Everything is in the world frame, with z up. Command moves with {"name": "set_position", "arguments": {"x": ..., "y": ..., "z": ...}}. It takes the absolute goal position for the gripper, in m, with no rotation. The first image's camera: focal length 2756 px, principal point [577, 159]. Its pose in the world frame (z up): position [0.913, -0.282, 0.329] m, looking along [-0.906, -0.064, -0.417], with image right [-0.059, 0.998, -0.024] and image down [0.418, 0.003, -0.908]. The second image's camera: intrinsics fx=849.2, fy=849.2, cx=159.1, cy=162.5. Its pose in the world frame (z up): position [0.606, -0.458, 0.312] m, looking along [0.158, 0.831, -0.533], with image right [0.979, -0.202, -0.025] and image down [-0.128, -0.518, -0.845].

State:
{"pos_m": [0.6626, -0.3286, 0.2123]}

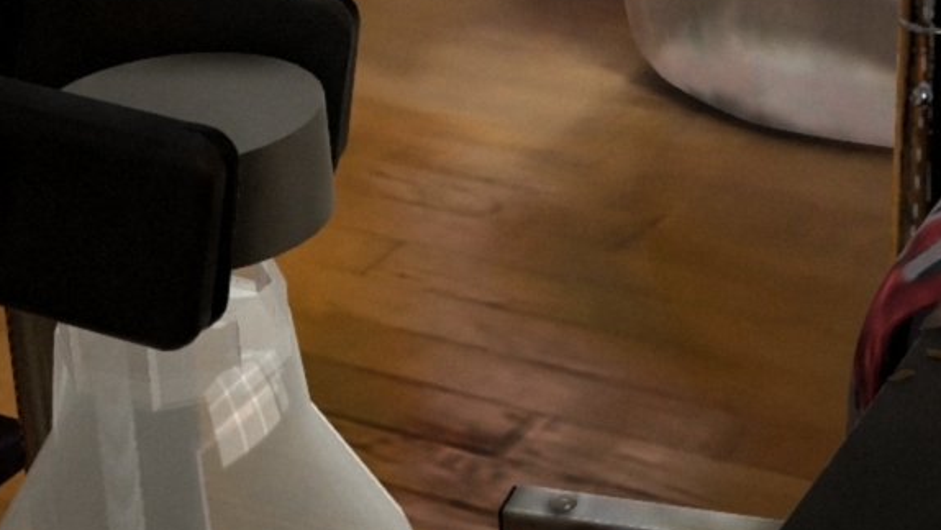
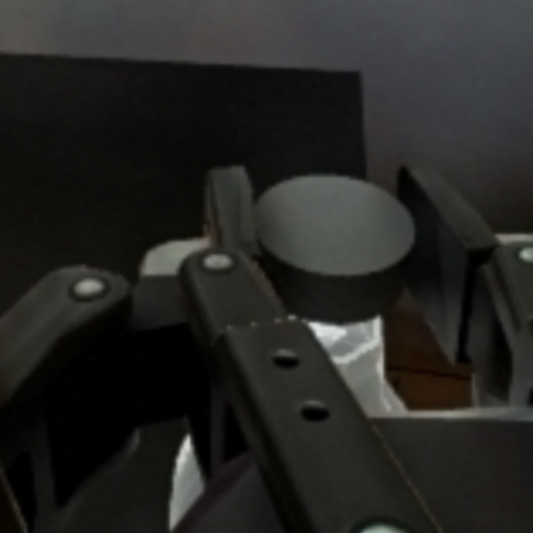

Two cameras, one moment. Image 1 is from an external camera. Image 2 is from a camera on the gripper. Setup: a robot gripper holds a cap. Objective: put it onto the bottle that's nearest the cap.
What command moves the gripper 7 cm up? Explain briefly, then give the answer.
Now at [0.6626, -0.3286, 0.2123]
Move by [0.0000, 0.0000, 0.0700]
x: 0.6626 + 0.0000 = 0.6626
y: -0.3286 + 0.0000 = -0.3286
z: 0.2123 + 0.0700 = 0.2823
=> {"name": "set_position", "arguments": {"x": 0.6626, "y": -0.3286, "z": 0.2823}}
